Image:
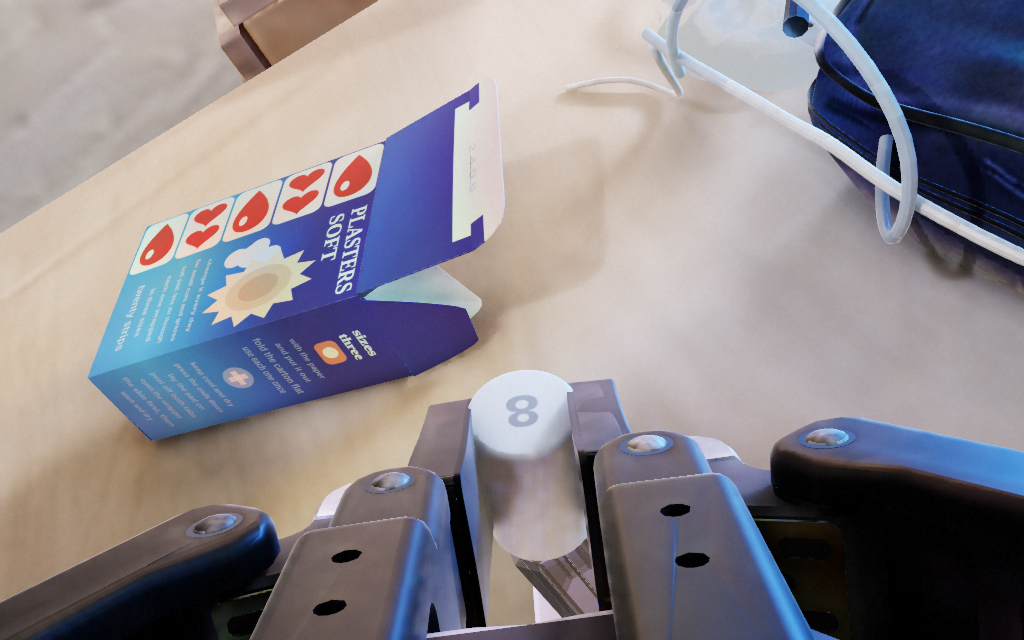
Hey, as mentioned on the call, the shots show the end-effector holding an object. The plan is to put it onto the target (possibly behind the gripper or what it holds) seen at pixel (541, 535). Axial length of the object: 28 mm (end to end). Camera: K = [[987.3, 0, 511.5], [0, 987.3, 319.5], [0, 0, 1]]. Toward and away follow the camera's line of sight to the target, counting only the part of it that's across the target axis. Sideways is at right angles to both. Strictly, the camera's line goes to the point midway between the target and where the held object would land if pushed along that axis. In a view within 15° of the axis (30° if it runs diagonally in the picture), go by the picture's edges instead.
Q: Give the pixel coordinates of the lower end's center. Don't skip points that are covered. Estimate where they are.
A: (541, 514)
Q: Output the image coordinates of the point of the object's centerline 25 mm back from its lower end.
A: (524, 421)
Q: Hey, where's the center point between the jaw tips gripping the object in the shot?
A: (529, 450)
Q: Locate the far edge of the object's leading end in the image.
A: (514, 479)
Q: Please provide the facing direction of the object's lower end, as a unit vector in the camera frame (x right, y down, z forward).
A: [0.13, 0.70, 0.71]
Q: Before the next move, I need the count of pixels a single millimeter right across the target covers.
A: 5.8
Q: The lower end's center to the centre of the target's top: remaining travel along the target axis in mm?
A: 6.1 mm
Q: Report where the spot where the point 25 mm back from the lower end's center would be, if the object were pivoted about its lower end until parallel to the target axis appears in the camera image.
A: (477, 435)
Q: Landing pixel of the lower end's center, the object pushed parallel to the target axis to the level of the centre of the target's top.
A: (555, 531)
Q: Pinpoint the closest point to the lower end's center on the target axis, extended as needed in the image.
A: (527, 519)
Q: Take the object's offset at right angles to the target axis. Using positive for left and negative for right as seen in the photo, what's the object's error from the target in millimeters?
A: -2.3 mm
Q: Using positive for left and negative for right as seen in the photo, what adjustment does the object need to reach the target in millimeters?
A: +2.3 mm
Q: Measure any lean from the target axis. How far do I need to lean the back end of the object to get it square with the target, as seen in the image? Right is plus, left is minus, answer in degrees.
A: -16°
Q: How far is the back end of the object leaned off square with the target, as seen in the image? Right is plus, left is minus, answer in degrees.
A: 16°
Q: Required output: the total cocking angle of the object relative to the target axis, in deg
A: 17°
